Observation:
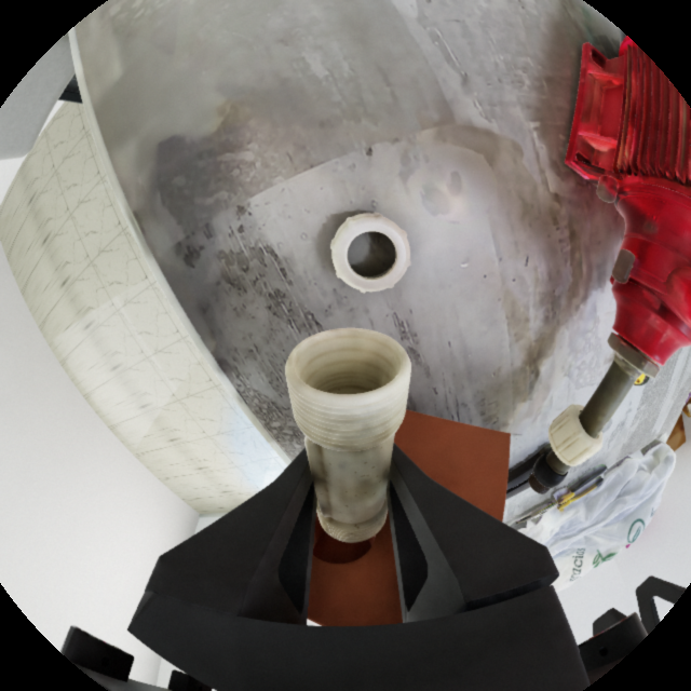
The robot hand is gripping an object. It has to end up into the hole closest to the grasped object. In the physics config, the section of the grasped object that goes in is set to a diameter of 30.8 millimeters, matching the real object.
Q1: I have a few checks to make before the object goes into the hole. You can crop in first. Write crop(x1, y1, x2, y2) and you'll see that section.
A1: crop(140, 260, 540, 660)
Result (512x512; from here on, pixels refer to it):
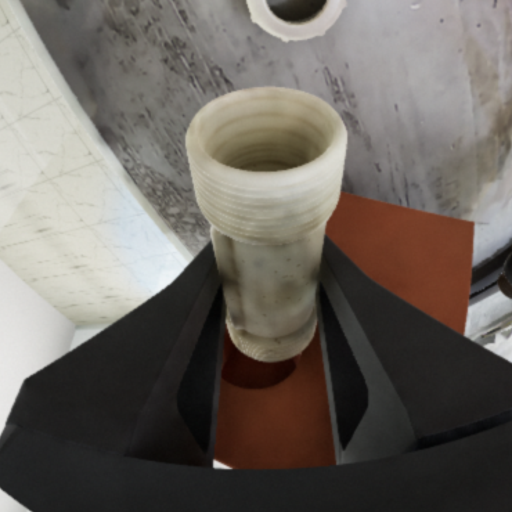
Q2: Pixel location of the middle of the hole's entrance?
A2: (254, 347)
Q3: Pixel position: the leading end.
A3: (271, 324)
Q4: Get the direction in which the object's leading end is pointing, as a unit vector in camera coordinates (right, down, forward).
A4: [0.03, 0.84, 0.54]
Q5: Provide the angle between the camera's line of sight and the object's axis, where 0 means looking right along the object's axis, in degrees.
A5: 24
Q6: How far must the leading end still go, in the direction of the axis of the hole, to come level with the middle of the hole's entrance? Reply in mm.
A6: 8.5 mm
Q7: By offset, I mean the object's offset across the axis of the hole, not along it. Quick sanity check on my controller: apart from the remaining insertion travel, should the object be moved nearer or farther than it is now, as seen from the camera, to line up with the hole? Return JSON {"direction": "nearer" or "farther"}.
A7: {"direction": "nearer"}
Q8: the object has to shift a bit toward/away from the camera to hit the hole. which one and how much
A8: toward, 5.2 mm
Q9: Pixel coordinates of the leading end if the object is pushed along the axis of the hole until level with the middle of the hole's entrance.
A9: (272, 334)
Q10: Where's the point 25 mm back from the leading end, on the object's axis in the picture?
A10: (271, 291)
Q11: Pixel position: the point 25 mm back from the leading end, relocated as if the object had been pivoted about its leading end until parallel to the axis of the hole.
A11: (269, 287)
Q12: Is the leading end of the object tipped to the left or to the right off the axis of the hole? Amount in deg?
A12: 1° left
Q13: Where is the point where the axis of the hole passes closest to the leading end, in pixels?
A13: (253, 338)
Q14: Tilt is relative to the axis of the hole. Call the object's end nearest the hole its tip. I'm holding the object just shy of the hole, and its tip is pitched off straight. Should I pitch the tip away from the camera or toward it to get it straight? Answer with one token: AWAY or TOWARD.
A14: TOWARD
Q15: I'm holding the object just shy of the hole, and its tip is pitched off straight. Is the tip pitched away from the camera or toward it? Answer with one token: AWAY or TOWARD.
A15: AWAY
